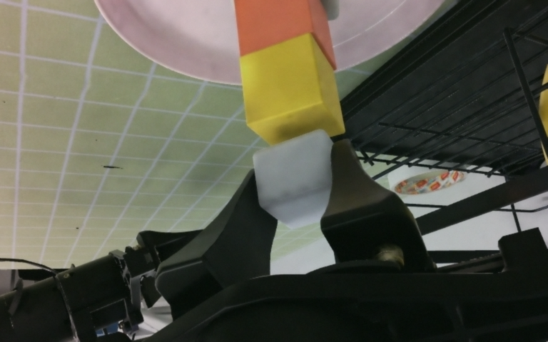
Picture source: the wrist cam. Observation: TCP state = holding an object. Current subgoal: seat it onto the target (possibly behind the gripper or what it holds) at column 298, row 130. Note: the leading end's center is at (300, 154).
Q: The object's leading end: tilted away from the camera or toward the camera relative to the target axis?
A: away
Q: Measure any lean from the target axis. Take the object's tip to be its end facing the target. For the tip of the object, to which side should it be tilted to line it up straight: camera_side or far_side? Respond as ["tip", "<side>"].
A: ["tip", "camera_side"]
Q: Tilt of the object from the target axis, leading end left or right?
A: left
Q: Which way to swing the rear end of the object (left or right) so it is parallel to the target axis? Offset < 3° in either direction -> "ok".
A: ok
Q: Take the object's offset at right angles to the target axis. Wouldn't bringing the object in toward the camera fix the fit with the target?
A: Yes
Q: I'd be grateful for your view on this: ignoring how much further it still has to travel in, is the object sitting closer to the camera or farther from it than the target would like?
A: farther
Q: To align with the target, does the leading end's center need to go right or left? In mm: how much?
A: right, 0.5 mm
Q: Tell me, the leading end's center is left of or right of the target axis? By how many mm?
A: left, 0.5 mm
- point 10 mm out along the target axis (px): (301, 150)
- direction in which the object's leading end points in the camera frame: [-0.14, -0.87, 0.47]
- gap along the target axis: 9.2 mm
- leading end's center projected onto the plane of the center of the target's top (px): (297, 136)
